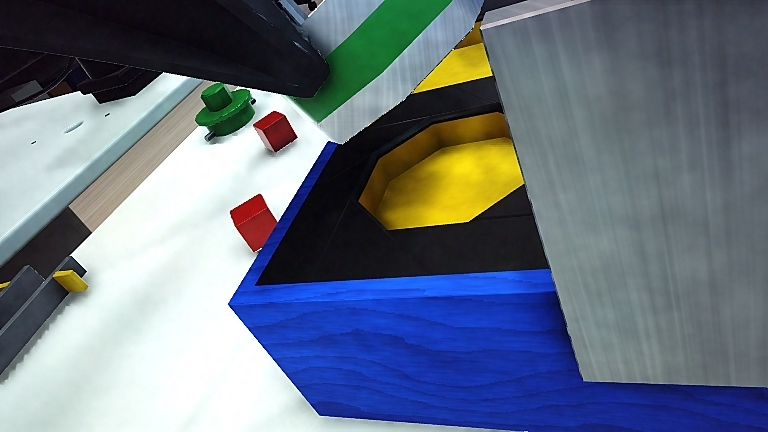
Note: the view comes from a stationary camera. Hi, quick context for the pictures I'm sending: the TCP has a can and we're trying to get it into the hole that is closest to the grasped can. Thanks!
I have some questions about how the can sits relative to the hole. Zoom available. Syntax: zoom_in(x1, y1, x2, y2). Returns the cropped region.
zoom_in(250, 0, 630, 380)
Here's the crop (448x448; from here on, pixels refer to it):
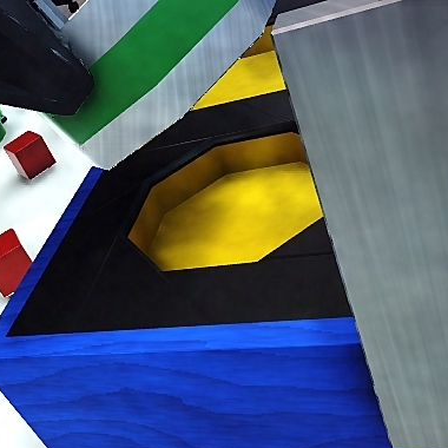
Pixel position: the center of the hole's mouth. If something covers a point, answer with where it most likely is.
(231, 188)
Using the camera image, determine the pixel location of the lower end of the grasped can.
(179, 84)
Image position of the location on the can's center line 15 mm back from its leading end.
(120, 17)
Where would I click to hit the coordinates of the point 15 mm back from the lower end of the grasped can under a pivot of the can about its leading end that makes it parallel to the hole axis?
(146, 3)
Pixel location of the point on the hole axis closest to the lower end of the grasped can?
(188, 77)
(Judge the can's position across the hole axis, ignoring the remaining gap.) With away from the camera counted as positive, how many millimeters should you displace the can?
1.4 mm
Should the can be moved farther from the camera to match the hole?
Yes
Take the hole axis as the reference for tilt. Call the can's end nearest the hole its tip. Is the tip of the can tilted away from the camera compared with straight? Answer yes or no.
no
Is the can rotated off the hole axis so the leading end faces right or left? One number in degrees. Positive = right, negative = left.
+19
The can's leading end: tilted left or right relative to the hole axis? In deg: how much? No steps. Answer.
Right, 19 deg
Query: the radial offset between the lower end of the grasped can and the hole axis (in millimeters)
2.4 mm
